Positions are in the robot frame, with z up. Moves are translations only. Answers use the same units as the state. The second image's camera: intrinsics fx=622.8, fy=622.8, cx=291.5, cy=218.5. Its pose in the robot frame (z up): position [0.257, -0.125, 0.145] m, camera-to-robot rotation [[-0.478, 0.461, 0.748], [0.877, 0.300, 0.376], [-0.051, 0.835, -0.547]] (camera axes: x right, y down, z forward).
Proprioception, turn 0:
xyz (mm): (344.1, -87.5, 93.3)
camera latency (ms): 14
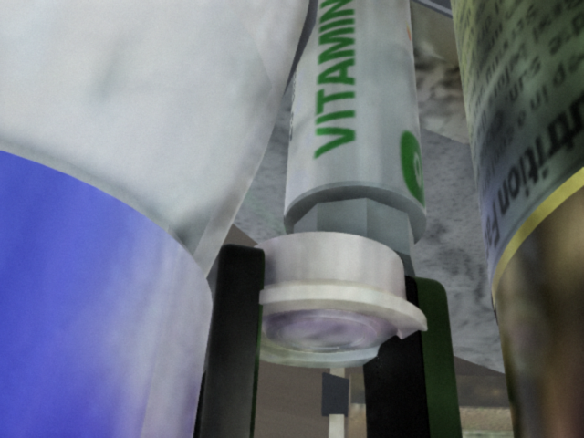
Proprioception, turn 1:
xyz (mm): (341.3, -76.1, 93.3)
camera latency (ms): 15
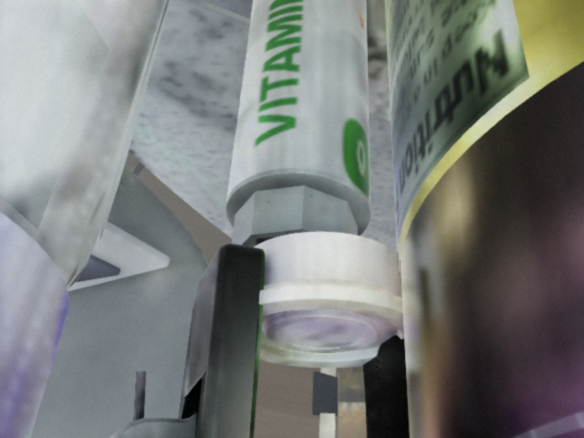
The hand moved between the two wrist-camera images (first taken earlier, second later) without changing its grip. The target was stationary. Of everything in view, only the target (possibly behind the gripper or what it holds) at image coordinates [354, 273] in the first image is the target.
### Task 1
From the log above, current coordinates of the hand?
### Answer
(341.3, -76.1, 93.3)
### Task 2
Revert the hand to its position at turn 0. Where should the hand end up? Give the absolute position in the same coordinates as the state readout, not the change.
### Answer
(344.1, -87.5, 93.3)
